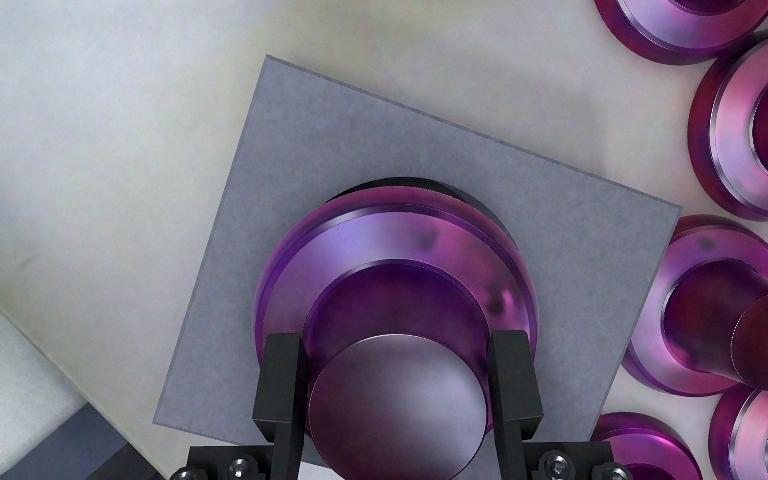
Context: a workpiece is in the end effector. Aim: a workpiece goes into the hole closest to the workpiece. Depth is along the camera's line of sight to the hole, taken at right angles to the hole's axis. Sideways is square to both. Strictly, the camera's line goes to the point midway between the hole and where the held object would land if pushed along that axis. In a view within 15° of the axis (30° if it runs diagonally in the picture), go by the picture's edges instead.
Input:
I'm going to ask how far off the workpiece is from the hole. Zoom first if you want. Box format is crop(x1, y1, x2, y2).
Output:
crop(190, 30, 640, 480)
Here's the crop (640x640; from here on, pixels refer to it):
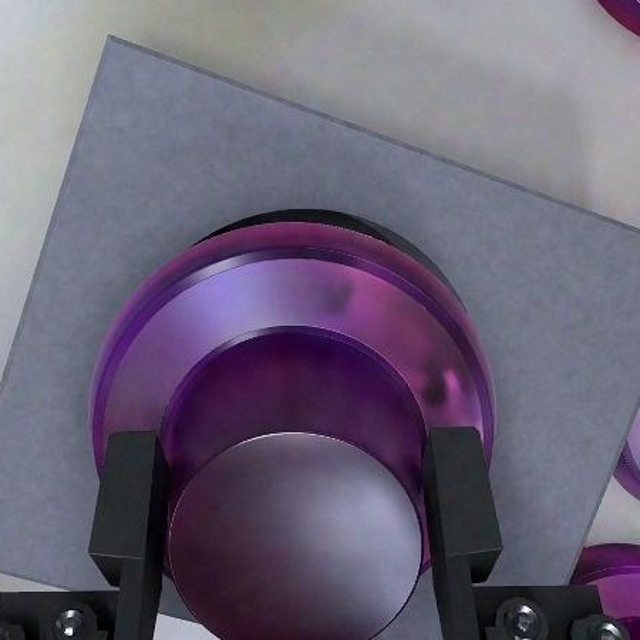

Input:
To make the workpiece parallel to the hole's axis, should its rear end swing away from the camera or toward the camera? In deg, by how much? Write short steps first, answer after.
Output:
Leading end at (291, 424)
30 mm back along its center line: (293, 496)
If it were straight, that would be at (317, 481)
The difference has a component of 3.8 px away from the camera
At about 5.91 px/mm, that's 3.8 / 5.91 = 0.6 mm
Its rear end leans asin(0.6 / 30) = 1° that way, so its leading end points toward the camera
So: 1 degree toward

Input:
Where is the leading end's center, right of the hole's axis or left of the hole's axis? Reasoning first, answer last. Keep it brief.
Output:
Leading end at (291, 424), hole at (302, 394)
Gap along the axis ≈ 18.1 mm
Pushed straight in, it lands at (280, 398)
Its miss has a component of 21.6 px left
Scale that way ≈ 4.62 px/mm
Offset = 21.6 / 4.62 = 4.7 mm
So: Left

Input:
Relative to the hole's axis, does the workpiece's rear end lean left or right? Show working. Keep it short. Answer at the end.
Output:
Leading end at (291, 424)
30 mm back along its center line: (293, 496)
If it were straight, that would be at (317, 481)
The difference has a component of 27.6 px left
At about 6.3 px/mm, that's 27.6 / 6.3 = 4.4 mm
Its rear end leans asin(4.4 / 30) = 8° that way, so its leading end points right
So: Left
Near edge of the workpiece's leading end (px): (200, 242)
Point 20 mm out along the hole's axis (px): (318, 422)
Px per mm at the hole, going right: 4.6
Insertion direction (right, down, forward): [-0.11, -0.15, 0.98]
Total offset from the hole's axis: 4.9 mm
